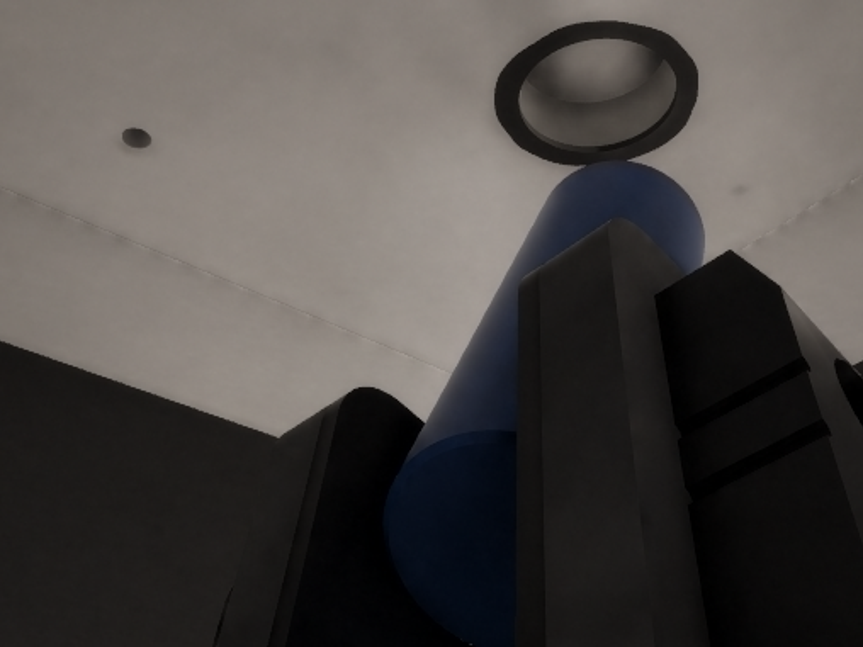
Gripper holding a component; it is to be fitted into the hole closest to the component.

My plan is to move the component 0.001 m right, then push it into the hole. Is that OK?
Not yet. That move goes the wrong way. Tilt the component's rear end 10° right and 31° away from the camera, pivoting on its leading end. Shift the component 0.001 m left. Then slide it straight in.
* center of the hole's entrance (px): (597, 98)
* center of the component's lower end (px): (620, 237)
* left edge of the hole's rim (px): (519, 109)
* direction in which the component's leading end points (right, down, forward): [0.30, -0.37, 0.88]
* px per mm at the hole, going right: 9.3
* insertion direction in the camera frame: [0.02, -0.78, 0.62]
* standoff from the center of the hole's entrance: 0.020 m
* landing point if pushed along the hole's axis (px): (602, 97)
